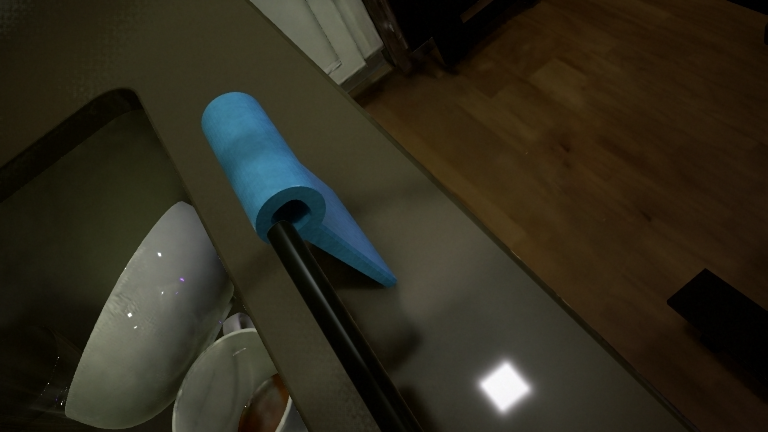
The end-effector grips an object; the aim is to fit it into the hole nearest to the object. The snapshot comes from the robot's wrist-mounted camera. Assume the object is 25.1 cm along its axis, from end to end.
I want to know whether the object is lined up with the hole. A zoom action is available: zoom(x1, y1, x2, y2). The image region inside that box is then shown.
zoom(210, 160, 350, 300)
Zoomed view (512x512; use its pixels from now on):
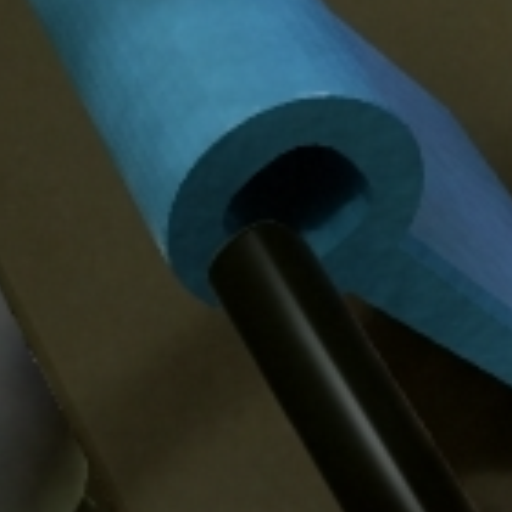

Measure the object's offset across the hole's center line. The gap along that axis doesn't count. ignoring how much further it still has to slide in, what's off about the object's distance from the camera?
it's too close

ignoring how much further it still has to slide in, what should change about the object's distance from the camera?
make it farther

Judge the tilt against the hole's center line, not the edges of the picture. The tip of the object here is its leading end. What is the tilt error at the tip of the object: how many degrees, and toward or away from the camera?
6° toward the camera

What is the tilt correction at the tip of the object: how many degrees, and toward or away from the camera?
6° away from the camera

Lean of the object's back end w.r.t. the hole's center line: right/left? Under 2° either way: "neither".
neither

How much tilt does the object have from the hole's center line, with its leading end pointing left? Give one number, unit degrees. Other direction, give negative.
1
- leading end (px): (252, 253)
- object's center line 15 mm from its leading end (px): (333, 385)
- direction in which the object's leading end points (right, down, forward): [-0.50, -0.64, 0.59]
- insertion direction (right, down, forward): [-0.46, -0.59, 0.67]
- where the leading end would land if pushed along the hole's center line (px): (215, 188)
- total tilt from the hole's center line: 6°
